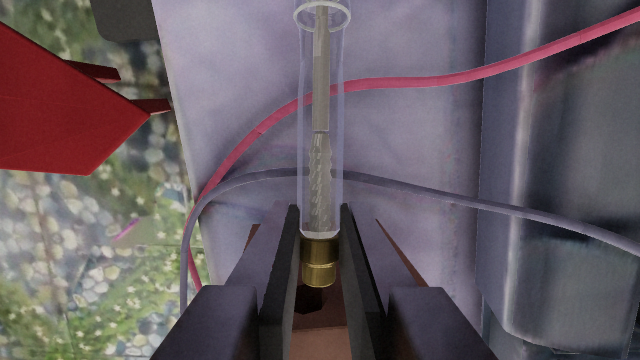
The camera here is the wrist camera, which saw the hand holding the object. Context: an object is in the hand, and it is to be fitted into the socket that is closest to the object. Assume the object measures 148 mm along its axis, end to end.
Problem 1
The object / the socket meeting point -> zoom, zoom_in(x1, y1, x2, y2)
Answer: zoom_in(170, 50, 480, 360)
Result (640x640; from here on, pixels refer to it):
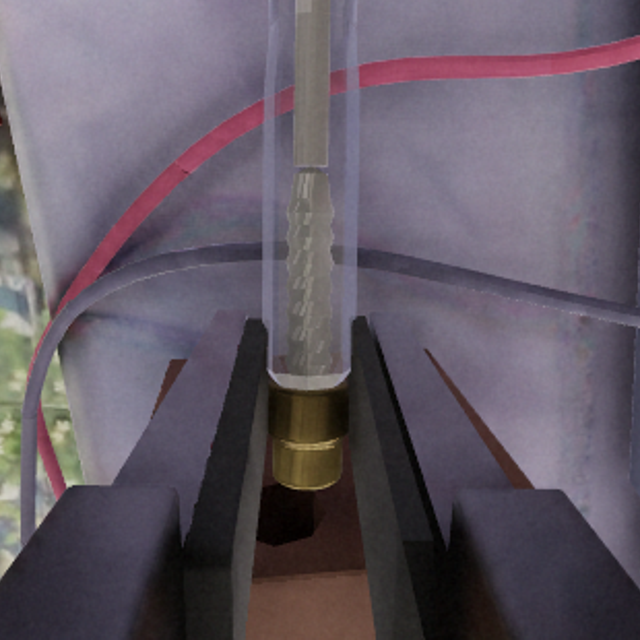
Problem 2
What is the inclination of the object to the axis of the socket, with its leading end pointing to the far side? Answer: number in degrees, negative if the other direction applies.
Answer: -10
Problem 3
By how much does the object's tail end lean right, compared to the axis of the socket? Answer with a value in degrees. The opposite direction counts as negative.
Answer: 1
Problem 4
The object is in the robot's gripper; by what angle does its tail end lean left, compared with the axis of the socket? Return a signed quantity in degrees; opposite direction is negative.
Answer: -1
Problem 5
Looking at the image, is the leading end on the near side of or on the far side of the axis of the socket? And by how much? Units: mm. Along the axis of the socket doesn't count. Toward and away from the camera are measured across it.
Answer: Near side, 4.8 mm
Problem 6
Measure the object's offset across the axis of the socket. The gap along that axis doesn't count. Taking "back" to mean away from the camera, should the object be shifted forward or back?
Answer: back
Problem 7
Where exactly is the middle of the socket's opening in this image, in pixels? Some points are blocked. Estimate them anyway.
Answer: (279, 511)
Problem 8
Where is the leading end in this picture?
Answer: (306, 479)
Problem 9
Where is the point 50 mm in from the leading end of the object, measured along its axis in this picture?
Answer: (311, 95)
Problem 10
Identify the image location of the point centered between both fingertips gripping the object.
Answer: (308, 365)
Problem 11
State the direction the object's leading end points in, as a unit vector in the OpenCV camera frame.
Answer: [-0.01, 1.00, 0.07]
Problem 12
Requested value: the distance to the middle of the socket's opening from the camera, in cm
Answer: 8.9 cm
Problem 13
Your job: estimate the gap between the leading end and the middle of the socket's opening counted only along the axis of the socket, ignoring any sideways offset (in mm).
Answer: 8.6 mm
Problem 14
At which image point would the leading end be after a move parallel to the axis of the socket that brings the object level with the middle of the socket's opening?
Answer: (307, 534)
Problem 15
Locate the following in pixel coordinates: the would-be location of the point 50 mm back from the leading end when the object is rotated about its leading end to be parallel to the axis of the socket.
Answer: (304, 84)
